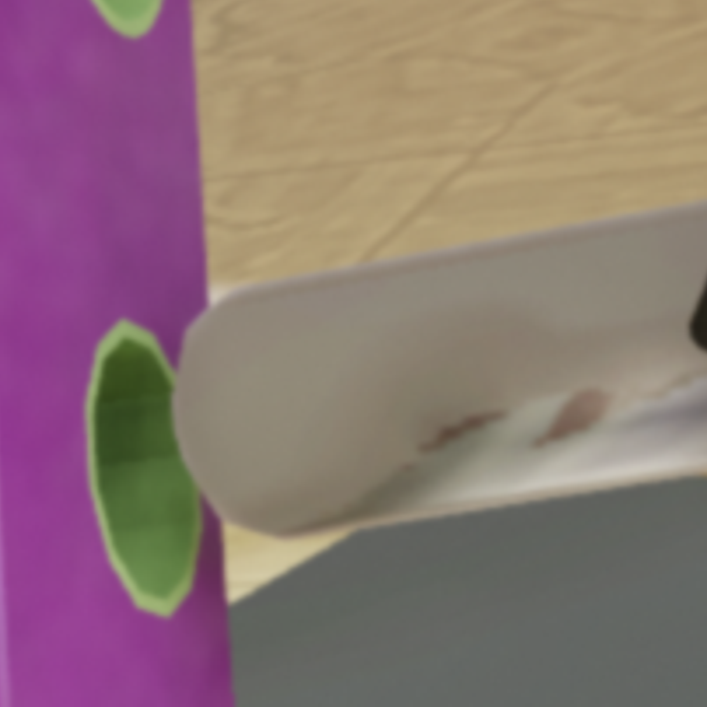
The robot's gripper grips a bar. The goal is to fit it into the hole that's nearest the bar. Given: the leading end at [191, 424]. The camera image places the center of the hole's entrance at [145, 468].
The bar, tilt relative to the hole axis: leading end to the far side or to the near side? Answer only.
far side
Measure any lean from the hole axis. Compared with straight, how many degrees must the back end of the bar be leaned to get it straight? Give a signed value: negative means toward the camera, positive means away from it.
+4°
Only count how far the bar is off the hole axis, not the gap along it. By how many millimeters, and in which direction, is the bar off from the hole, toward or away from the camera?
2.6 mm toward the camera
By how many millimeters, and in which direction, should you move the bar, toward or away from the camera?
2.6 mm away from the camera
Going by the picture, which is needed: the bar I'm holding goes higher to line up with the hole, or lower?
lower
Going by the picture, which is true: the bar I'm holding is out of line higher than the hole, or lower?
higher
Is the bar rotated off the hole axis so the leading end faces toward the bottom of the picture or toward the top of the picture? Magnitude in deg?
down, 1 degree
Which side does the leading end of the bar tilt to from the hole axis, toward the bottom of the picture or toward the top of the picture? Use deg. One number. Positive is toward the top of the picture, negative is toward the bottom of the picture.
-1
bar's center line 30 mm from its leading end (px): [550, 366]
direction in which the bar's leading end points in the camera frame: [-0.90, 0.14, 0.41]
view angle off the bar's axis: 65 degrees
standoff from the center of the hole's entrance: 5.3 mm
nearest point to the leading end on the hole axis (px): [208, 460]
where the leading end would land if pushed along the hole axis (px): [127, 433]
